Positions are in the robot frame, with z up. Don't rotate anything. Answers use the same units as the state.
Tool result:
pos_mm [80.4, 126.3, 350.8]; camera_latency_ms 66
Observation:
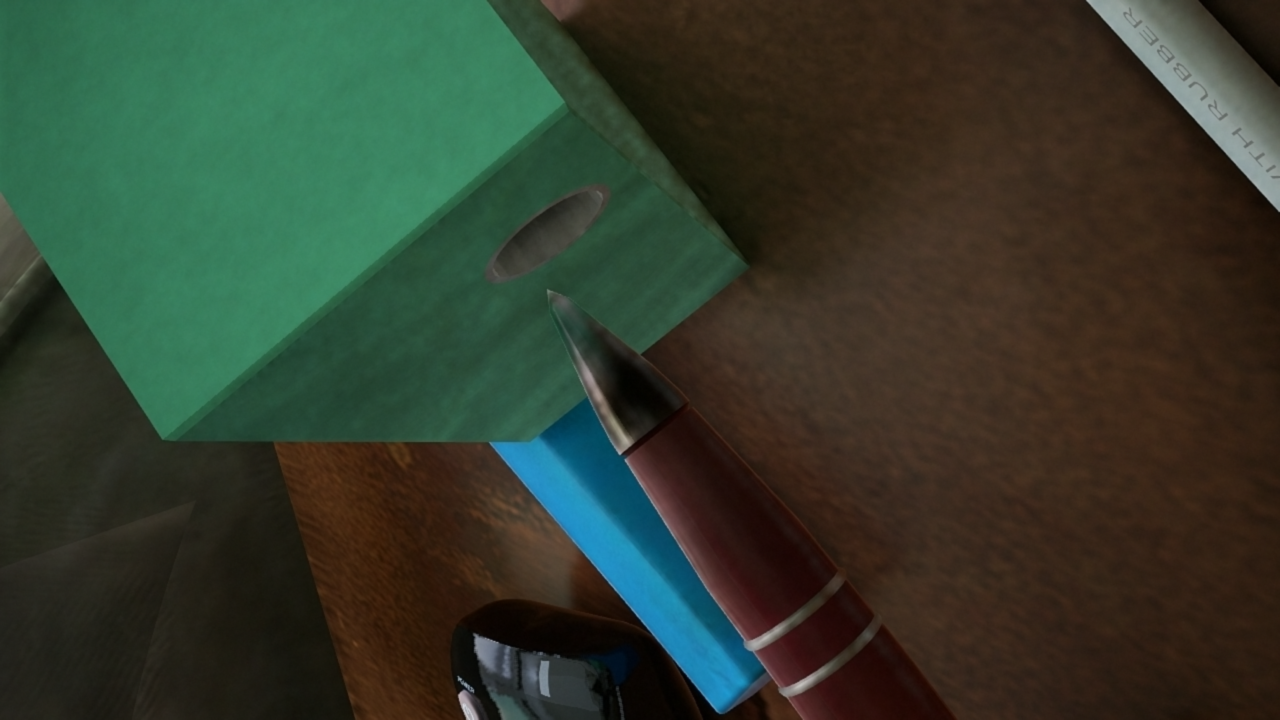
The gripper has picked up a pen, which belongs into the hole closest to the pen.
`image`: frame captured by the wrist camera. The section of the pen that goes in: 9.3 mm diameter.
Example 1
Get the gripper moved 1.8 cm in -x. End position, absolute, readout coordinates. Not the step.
[62.4, 126.3, 350.8]

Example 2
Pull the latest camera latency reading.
66 ms
